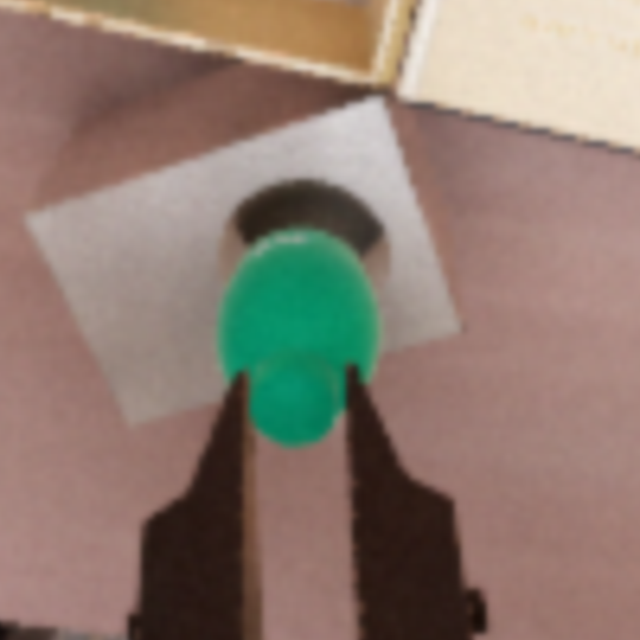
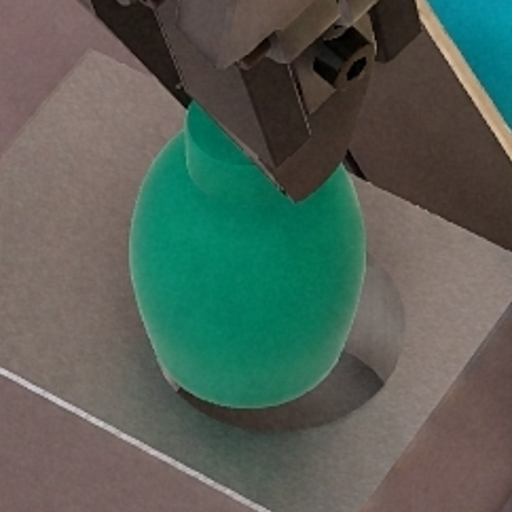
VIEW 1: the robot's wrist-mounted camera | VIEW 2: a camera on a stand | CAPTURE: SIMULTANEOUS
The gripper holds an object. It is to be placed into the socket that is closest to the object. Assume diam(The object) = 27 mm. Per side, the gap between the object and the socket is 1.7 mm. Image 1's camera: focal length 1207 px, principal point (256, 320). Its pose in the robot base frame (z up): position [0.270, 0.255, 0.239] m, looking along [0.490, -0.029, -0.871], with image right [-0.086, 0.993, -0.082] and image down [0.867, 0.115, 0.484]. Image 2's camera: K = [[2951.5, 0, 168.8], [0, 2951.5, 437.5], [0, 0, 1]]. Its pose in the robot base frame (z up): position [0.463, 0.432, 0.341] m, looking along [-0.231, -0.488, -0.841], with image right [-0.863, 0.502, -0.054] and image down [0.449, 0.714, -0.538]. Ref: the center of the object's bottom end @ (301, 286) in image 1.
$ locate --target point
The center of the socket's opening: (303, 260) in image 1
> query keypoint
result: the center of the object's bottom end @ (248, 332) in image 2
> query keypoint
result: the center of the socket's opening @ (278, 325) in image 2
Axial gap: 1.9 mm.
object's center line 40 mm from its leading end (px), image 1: (293, 407)
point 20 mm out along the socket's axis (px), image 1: (298, 315)
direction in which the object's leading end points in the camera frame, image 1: [0.06, -0.47, 0.88]
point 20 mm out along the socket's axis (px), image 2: (274, 225)
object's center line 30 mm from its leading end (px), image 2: (246, 179)
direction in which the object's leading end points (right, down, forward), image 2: [0.03, 0.53, 0.85]
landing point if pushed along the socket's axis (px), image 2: (249, 341)
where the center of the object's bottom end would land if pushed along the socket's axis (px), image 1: (301, 281)
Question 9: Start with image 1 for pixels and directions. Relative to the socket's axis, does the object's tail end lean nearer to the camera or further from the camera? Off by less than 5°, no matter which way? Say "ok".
ok
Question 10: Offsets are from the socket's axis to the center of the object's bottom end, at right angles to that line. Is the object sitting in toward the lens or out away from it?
out
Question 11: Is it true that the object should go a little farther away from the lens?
No
